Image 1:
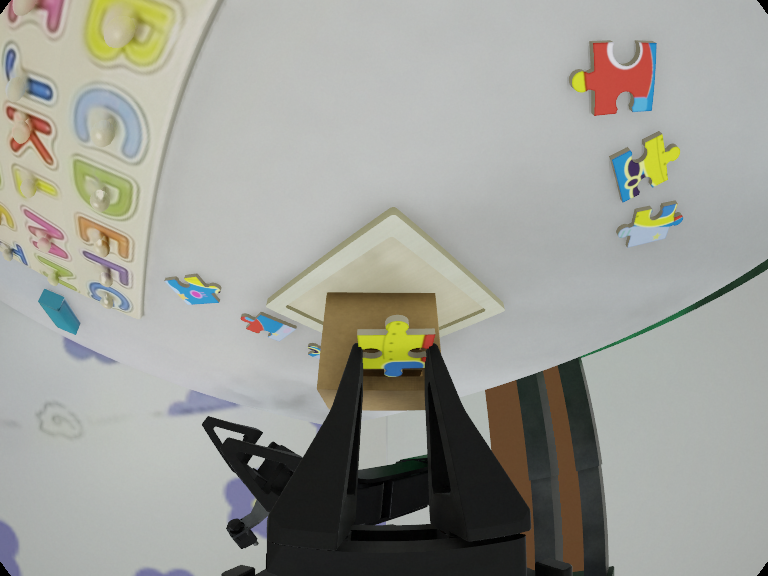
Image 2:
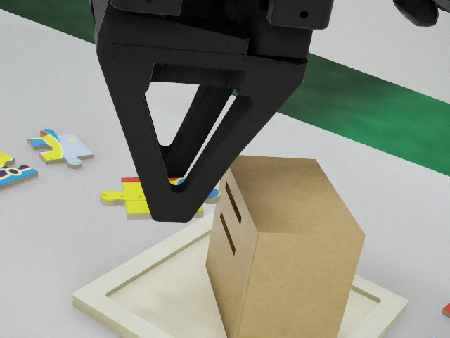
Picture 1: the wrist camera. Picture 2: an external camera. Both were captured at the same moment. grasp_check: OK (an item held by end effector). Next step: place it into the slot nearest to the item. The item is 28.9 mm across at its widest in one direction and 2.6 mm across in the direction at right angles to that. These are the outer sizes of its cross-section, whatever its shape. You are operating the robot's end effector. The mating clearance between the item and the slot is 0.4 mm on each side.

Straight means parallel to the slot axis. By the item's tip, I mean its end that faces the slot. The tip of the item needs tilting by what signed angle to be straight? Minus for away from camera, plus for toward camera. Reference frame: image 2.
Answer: -2.2°
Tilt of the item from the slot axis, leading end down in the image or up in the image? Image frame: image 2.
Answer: Up
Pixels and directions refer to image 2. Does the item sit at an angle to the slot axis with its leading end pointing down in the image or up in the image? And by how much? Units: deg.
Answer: Up, 3.6 degrees
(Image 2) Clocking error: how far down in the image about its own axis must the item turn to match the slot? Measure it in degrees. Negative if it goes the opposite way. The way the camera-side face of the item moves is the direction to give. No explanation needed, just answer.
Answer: 0.9
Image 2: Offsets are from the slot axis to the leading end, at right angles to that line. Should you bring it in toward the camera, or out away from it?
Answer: Out away from it
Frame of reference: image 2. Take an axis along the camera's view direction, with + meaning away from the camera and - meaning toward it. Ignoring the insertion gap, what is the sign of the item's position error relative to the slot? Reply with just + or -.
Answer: -
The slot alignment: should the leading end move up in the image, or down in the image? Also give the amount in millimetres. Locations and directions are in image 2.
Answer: Down, 2.4 mm
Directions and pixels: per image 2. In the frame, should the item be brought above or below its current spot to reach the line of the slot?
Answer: Below
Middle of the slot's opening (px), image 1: [392, 373]
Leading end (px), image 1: [392, 374]
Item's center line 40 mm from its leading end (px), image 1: [396, 329]
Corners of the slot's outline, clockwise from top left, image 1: [361, 369], [422, 369], [422, 376], [361, 376]
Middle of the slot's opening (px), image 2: [233, 202]
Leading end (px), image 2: [220, 195]
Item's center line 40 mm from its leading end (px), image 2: [119, 198]
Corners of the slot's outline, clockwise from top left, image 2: [226, 180], [241, 217], [240, 225], [225, 187]
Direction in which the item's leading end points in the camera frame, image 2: [0.98, -0.02, 0.21]
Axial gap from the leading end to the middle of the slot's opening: 5.6 mm
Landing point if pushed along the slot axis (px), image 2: [234, 196]
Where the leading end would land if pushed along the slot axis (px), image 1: [392, 378]
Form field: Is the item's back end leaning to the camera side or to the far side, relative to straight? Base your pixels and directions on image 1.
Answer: The back end leans 4.2° to the far side.
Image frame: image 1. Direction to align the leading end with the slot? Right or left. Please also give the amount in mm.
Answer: Left, 0.4 mm
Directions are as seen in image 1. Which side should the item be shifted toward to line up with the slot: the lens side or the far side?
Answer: the far side
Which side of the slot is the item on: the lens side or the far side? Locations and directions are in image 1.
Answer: the lens side
